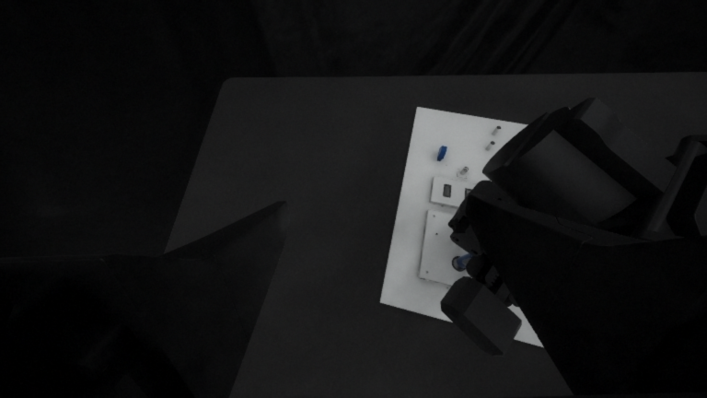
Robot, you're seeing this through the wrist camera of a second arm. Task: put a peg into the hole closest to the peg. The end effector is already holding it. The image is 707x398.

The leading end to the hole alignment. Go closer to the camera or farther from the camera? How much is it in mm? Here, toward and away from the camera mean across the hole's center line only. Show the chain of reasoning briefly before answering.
Leading end at x=462, y=262, hole at x=459, y=263
Gap along the axis ≈ 1.9 mm
Pushed straight in, it lands at x=461, y=262
Its miss has a component of 2.7 px farther from the camera
Scale that way ≈ 0.64 px/mm
Offset = 2.7 / 0.64 = 4.2 mm
=> 4.2 mm closer

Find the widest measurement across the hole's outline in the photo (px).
13

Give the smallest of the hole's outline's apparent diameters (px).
11

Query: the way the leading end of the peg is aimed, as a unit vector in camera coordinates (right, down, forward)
[0.04, 0.41, 0.91]
